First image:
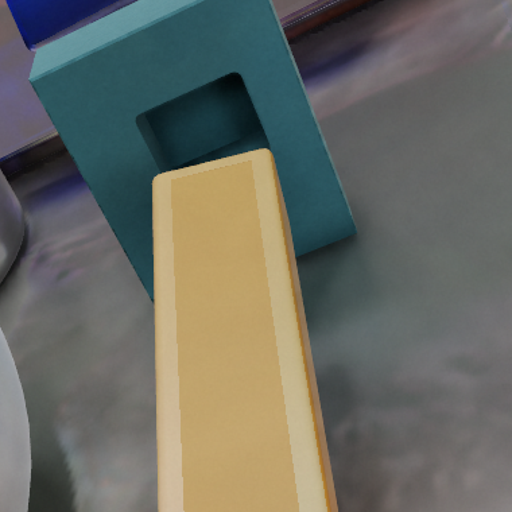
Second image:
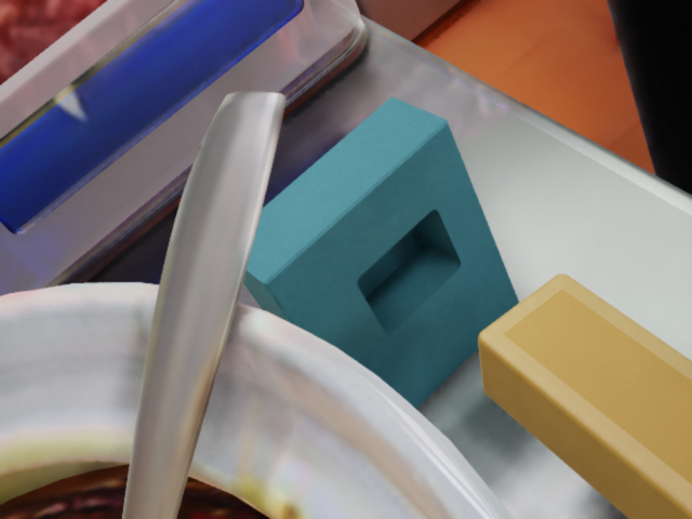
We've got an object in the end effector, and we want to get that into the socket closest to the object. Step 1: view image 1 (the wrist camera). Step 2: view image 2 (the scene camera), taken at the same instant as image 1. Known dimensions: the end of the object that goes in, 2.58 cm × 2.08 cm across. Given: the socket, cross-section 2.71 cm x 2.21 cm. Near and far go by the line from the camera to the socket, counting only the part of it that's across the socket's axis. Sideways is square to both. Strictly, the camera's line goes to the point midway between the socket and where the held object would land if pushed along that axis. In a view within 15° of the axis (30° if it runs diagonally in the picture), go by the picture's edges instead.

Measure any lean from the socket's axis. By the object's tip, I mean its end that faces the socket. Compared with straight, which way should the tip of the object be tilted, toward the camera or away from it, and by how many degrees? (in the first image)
Away from the camera, 9°
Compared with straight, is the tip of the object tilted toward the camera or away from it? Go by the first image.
The tip is tilted 9° toward the camera.
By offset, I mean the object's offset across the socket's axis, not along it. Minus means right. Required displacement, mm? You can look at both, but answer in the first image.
3 mm
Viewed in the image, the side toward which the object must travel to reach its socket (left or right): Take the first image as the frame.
Left
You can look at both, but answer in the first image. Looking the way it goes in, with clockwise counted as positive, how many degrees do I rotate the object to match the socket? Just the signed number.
-9
